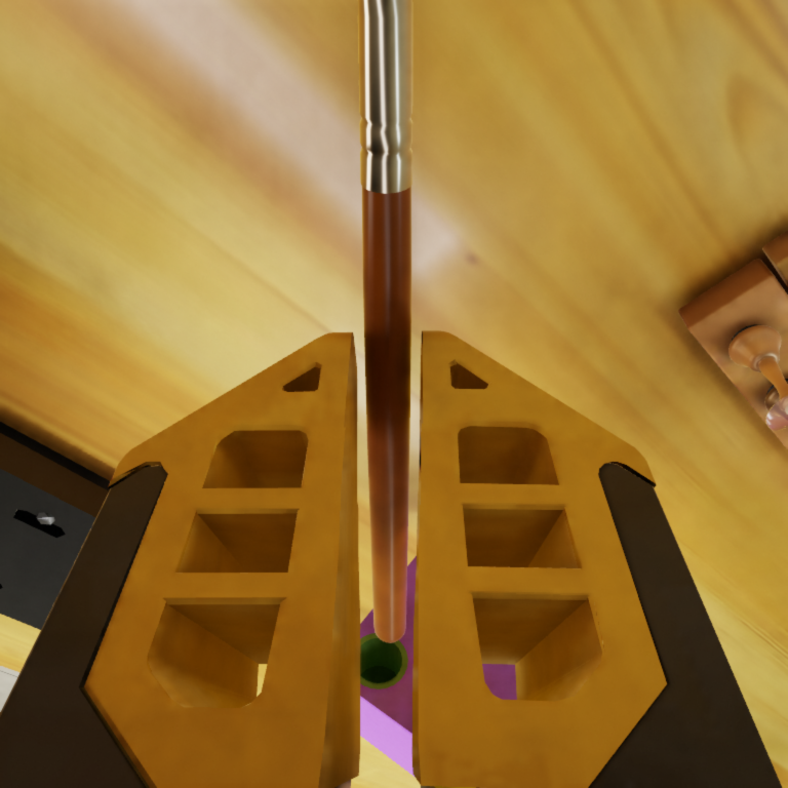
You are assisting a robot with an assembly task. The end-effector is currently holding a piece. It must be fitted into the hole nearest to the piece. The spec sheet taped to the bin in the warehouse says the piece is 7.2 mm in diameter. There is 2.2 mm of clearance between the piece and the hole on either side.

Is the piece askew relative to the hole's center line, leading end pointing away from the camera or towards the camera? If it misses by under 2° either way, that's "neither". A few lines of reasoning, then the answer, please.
Leading end at [390, 631]
50 mm back along its center line: [388, 489]
If it were straight, that would be at [393, 485]
The difference has a component of 3.5 px towards the camera
At about 4.25 px/mm, that's 3.5 / 4.25 = 0.8 mm
Its tail end leans asin(0.8 / 50) = 1° that way, so its leading end points away from the camera
=> neither
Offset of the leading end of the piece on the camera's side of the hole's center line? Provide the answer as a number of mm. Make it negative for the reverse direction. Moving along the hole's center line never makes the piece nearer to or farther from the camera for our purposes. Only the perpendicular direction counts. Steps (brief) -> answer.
Leading end at [390, 631], hole at [378, 660]
Gap along the axis ≈ 16.1 mm
Pushed straight in, it lands at [389, 666]
Its miss has a component of 6.3 px towards the camera
Scale that way ≈ 3.92 px/mm
Offset = 6.3 / 3.92 = 1.6 mm
=> 1.6
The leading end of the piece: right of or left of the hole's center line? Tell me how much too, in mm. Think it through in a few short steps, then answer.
Leading end at [390, 631], hole at [378, 660]
Gap along the axis ≈ 16.1 mm
Pushed straight in, it lands at [389, 666]
Its miss has a component of 10.8 px right
Scale that way ≈ 4.09 px/mm
Offset = 10.8 / 4.09 = 2.6 mm
=> 2.6 mm right
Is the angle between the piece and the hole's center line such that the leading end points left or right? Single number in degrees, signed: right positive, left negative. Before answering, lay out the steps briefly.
Leading end at [390, 631]
50 mm back along its center line: [388, 489]
If it were straight, that would be at [393, 485]
The difference has a component of 4.6 px left
At about 5.6 px/mm, that's 4.6 / 5.6 = 0.8 mm
Its tail end leans asin(0.8 / 50) = 1° that way, so its leading end points right
=> 1
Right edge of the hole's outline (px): [402, 660]
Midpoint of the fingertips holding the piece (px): [388, 344]
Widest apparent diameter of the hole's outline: 48 px
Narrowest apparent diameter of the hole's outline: 45 px
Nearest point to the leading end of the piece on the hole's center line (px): [378, 625]
